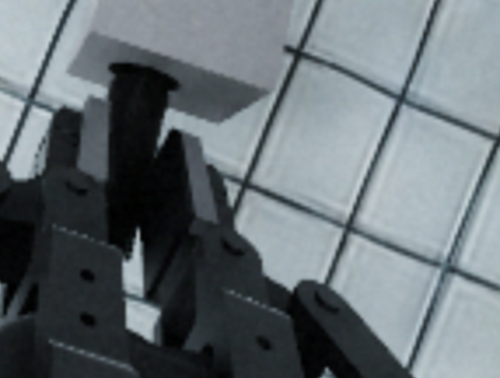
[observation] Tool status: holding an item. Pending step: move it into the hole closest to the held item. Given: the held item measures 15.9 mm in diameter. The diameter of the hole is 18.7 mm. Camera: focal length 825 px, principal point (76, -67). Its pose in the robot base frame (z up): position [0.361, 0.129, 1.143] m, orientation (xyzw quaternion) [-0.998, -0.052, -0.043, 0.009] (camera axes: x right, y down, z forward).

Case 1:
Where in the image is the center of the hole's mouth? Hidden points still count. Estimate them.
(144, 77)
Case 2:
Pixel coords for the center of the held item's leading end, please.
(139, 90)
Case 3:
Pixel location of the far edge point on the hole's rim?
(141, 87)
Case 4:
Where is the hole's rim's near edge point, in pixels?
(147, 66)
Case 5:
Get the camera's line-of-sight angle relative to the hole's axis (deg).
73°
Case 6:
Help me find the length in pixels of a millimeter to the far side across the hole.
1.1
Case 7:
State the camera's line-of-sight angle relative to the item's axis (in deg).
62°
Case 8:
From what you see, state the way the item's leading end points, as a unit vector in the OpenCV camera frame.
[0.27, -0.76, 0.60]
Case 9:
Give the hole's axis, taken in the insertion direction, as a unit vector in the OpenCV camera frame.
[0.29, -0.86, 0.42]
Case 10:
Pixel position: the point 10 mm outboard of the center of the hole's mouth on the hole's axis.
(133, 115)
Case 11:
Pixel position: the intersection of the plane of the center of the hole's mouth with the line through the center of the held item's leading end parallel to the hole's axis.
(141, 83)
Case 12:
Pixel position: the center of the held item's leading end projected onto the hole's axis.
(142, 84)
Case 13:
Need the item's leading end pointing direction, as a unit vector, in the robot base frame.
[0.24, 0.79, -0.56]
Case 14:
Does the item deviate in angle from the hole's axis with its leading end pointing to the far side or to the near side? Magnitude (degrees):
Far side, 12°
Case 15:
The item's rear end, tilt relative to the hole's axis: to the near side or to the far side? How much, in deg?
Near side, 12°
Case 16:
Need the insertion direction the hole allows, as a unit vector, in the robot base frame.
[0.23, 0.90, -0.38]
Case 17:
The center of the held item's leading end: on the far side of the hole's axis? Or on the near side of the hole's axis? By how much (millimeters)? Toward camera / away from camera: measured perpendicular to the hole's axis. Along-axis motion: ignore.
Unclear from this view: probably between 4 mm to the near side and 9 mm to the far side. I'd look again from closer, or from another side.
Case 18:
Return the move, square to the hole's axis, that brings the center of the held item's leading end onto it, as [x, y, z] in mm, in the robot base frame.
[-0.6, 2.6, 5.8]
